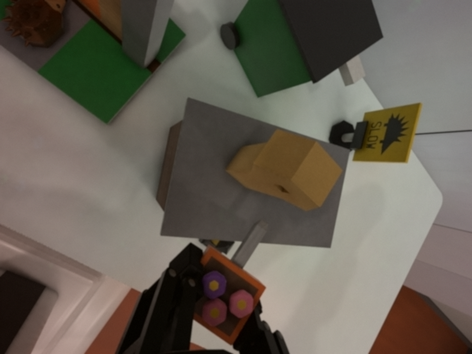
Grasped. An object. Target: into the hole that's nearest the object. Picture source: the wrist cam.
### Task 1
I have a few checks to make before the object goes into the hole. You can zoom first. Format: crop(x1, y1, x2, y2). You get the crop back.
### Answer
crop(220, 160, 320, 260)
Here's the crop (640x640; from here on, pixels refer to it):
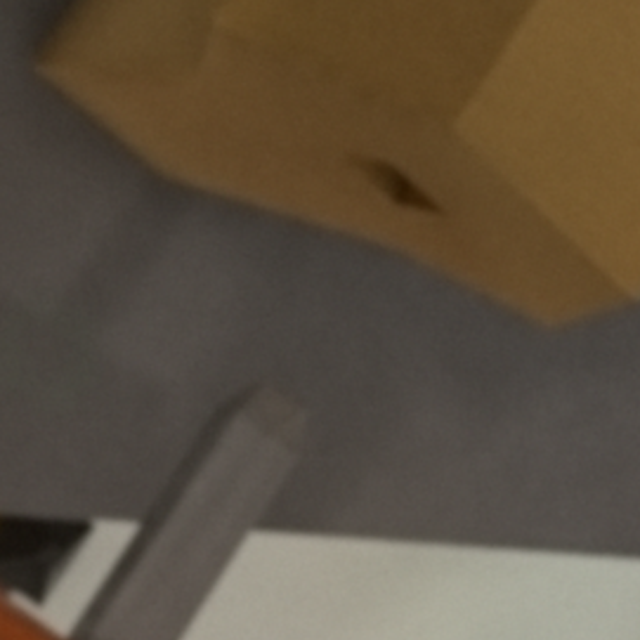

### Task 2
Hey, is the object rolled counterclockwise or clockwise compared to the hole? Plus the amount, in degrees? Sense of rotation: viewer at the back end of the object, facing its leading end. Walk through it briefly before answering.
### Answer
Across its leading end, its midline runs from (256, 378) to (303, 412)
Matched to the hole, that would run from (260, 379) to (299, 411)
So it's rolled about 20° counterclockwise
=> counterclockwise, 20°

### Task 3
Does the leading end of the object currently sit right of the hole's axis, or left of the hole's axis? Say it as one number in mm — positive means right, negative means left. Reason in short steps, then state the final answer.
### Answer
Leading end at (280, 395), hole at (393, 184)
Gap along the axis ≈ 22.0 mm
Pushed straight in, it lands at (411, 195)
Its miss has a component of 21.2 px right
Scale that way ≈ 11.05 px/mm
Offset = 21.2 / 11.05 = 1.9 mm
=> 1.9

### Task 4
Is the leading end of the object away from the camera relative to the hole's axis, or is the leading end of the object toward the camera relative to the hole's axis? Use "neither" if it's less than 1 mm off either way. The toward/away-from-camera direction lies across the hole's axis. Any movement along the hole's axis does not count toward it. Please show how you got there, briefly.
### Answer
Leading end at (280, 395), hole at (393, 184)
Gap along the axis ≈ 22.0 mm
Pushed straight in, it lands at (411, 195)
Its miss has a component of 0.3 px toward the camera
Scale that way ≈ 2.77 px/mm
Offset = 0.3 / 2.77 = 0.1 mm
=> neither

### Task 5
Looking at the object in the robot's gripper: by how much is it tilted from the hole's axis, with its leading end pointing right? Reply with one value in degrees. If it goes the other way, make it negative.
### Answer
0

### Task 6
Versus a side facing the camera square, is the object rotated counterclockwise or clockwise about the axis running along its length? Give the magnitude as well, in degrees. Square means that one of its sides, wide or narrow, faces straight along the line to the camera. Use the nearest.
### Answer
clockwise, 14°

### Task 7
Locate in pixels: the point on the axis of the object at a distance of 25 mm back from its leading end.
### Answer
(122, 639)

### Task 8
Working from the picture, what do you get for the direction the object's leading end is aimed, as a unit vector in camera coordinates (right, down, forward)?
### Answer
[0.57, -0.79, 0.22]
